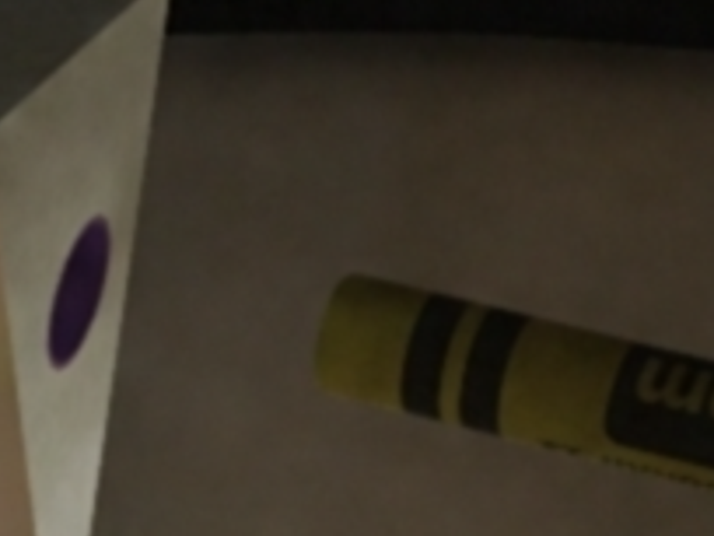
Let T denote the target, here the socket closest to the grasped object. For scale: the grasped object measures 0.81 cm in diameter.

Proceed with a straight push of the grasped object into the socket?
No. Tilt the grasped object's tail end 2° toward the bottom of the picture and 3° away from the viewer, pivoting on its leading end. Move the grasped object 2 mm toward the bottom of the picture and 2 mm toward the viewer. Then guide it straight in.
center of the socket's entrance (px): (79, 292)
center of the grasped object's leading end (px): (335, 331)
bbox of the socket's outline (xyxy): [50, 221, 107, 363]
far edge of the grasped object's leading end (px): (352, 336)
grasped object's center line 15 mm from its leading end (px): (553, 385)
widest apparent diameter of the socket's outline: 148 px
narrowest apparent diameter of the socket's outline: 42 px
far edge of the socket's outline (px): (99, 298)
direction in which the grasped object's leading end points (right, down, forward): [-0.89, -0.25, 0.38]
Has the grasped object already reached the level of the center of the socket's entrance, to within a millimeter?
no
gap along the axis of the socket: 17 mm
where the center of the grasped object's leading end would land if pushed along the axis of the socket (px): (96, 262)
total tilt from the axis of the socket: 4°
